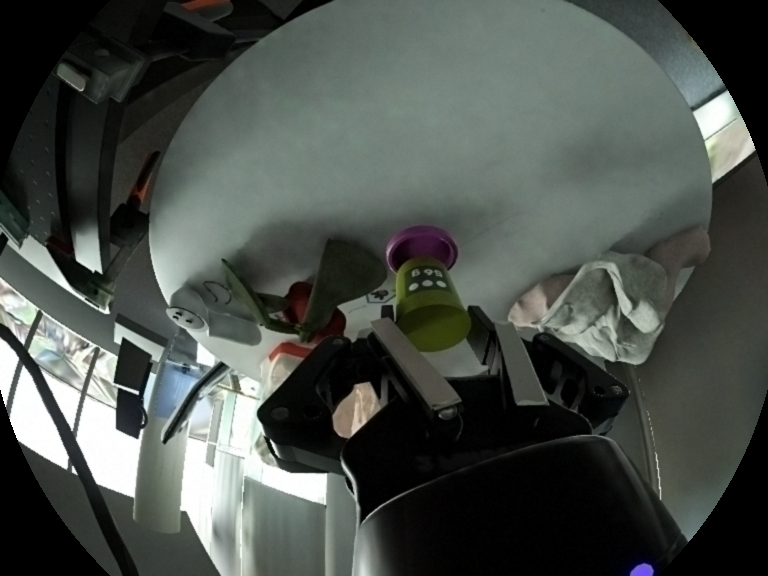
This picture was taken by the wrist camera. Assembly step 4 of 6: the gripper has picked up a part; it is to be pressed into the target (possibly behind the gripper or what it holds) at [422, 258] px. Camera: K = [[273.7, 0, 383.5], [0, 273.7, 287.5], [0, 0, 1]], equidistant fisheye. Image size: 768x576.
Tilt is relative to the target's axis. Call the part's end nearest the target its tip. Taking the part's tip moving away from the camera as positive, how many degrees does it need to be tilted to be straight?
-9.1°

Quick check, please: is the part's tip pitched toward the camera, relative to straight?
No

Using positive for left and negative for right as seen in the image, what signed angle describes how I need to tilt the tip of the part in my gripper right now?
-1.8°

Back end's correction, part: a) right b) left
b

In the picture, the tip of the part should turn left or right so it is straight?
right

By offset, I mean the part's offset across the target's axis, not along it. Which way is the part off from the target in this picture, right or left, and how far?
Left, 1.8 mm

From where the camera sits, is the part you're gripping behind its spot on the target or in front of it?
Behind

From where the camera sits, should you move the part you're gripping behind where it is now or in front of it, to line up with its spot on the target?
In front

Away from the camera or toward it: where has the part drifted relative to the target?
Away from it
